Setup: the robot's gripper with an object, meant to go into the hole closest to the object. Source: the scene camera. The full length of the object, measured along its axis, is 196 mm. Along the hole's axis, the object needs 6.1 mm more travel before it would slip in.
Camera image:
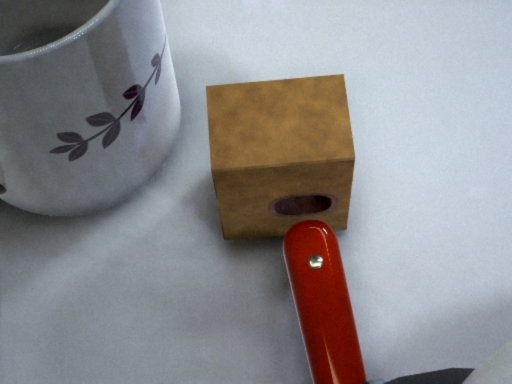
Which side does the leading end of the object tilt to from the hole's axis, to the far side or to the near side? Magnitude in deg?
0.3° to the far side

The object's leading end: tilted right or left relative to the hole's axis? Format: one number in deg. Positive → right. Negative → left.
-5.6

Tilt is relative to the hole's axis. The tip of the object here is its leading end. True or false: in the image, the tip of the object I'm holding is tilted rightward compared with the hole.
False

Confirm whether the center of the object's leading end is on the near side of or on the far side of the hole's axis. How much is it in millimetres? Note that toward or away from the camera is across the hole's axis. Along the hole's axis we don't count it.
0.1 mm to the far side
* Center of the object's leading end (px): x=305, y=222
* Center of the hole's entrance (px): x=302, y=205
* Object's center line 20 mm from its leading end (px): x=317, y=279
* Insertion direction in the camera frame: [-0.08, -0.90, 0.44]
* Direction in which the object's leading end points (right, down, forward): [-0.17, -0.88, 0.45]
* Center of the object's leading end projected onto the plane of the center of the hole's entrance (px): x=303, y=205
